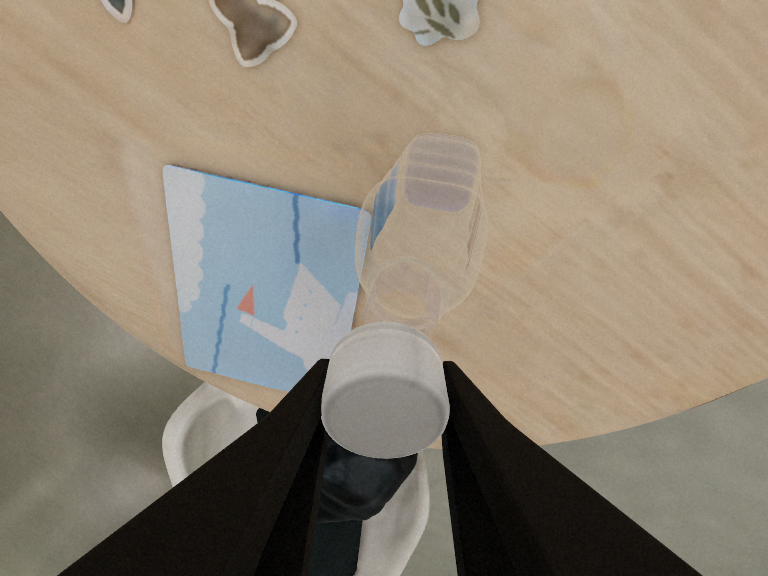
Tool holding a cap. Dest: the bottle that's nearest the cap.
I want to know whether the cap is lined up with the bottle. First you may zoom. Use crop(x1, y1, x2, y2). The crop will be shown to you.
crop(240, 250, 460, 470)
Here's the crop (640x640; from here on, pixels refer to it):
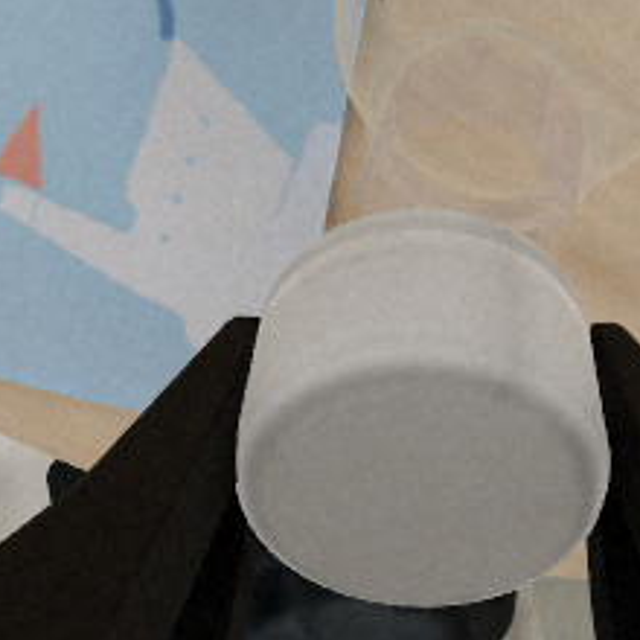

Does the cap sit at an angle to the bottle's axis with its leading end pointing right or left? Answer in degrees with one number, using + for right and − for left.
-10

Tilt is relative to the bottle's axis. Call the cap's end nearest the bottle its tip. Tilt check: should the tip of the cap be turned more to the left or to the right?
right

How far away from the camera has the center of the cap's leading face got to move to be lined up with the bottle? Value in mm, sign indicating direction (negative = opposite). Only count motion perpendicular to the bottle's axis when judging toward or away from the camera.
2

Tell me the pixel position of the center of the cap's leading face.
(423, 325)

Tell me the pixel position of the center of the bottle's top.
(461, 201)

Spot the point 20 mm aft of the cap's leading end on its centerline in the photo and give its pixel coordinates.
(420, 483)

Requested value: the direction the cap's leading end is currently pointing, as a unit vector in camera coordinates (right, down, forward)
[0.02, -0.51, 0.86]

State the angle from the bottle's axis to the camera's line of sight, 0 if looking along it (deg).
36 deg

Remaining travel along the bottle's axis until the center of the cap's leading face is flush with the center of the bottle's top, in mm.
25 mm

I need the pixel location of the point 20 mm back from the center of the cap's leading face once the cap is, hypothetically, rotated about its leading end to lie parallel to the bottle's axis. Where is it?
(380, 479)

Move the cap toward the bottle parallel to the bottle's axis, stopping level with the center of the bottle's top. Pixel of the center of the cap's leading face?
(462, 187)
